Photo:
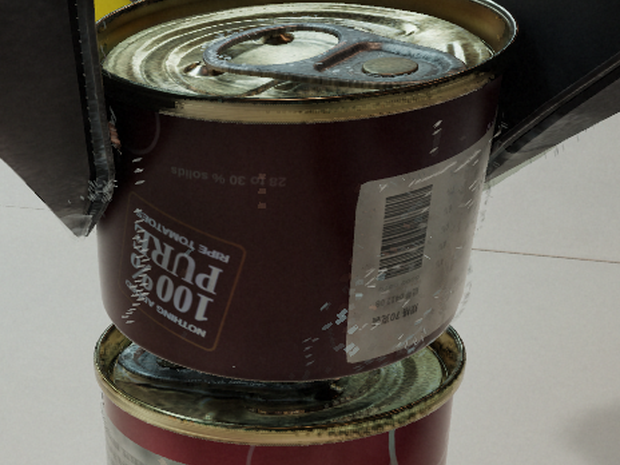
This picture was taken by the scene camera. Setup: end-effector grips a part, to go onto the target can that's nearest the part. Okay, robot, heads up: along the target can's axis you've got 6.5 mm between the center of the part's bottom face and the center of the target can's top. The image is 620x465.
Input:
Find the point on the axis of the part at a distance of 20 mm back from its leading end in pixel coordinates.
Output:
(285, 168)
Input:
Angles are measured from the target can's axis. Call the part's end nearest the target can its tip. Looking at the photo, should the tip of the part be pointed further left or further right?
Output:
It should be pointed further right.
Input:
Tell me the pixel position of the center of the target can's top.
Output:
(271, 342)
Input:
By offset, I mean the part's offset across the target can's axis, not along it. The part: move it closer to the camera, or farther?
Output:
Closer
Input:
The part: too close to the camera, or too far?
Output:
Too far
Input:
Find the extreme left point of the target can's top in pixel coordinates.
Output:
(93, 343)
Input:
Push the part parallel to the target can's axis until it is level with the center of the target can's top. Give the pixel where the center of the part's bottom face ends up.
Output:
(276, 334)
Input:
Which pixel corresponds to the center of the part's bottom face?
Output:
(277, 294)
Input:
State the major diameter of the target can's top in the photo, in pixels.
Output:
375
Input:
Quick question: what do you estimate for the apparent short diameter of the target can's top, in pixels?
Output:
149
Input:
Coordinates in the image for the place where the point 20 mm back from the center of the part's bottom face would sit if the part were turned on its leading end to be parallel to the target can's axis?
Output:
(279, 162)
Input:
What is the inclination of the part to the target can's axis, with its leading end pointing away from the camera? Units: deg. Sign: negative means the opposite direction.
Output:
8
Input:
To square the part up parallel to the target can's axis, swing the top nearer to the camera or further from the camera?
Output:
further
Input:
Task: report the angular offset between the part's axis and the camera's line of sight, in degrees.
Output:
61
